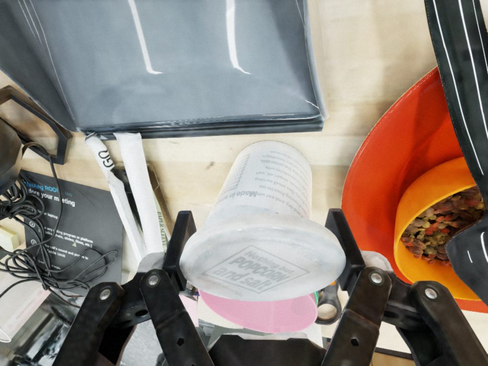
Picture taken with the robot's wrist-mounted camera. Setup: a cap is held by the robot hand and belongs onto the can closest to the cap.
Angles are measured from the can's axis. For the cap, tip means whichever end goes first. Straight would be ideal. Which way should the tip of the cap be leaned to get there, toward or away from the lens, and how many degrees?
Away from the lens, 9°

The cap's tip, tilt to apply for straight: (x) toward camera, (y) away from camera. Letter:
y

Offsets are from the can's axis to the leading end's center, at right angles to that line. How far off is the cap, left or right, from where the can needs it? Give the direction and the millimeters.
6 mm right

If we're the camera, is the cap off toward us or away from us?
toward us

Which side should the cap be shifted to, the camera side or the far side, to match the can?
The far side, 32 mm.

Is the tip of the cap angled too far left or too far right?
Too far left
